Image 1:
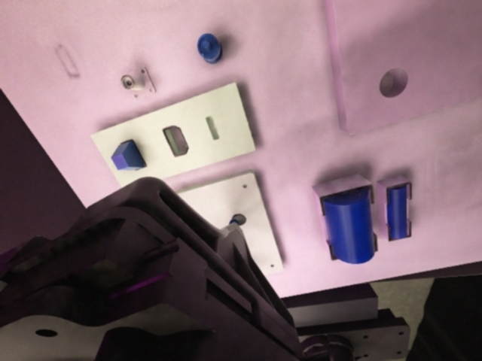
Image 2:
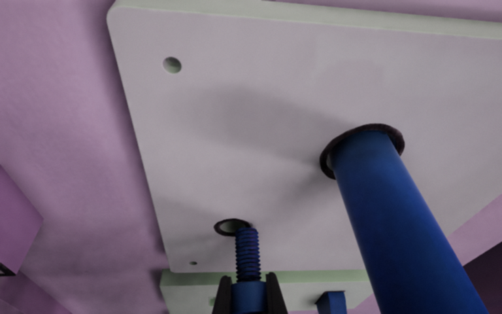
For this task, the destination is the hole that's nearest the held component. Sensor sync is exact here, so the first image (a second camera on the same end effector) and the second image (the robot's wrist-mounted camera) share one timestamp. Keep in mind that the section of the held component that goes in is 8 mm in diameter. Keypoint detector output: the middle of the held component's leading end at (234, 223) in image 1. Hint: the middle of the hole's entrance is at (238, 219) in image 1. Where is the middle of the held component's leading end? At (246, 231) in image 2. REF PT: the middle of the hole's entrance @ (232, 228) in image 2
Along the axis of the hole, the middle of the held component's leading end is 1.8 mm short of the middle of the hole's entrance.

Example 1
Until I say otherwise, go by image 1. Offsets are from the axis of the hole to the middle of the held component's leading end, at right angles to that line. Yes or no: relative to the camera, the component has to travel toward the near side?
Yes

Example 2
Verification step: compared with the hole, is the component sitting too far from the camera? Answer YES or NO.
YES

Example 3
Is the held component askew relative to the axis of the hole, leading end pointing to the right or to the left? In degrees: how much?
5° right

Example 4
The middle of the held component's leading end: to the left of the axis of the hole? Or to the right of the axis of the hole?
left

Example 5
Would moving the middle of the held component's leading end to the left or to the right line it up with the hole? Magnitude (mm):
4.0 mm right

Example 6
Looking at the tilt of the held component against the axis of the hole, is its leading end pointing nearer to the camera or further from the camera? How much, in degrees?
8° further

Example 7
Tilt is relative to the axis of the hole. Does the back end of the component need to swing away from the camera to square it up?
Yes

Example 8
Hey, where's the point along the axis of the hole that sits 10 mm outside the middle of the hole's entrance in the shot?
(238, 226)

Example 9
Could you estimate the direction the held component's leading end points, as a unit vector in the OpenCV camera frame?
[0.10, -0.25, 0.96]

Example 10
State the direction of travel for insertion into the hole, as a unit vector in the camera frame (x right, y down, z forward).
[0.03, -0.39, 0.92]

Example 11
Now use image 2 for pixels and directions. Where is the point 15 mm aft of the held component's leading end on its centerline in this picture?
(248, 278)

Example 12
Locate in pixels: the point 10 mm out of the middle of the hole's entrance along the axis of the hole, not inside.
(232, 255)

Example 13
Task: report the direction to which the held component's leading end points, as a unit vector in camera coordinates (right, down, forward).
[-0.06, -0.83, 0.55]

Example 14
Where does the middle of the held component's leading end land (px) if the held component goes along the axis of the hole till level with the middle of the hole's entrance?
(246, 226)

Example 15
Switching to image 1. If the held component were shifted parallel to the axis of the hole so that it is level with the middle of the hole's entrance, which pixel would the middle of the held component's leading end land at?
(234, 221)
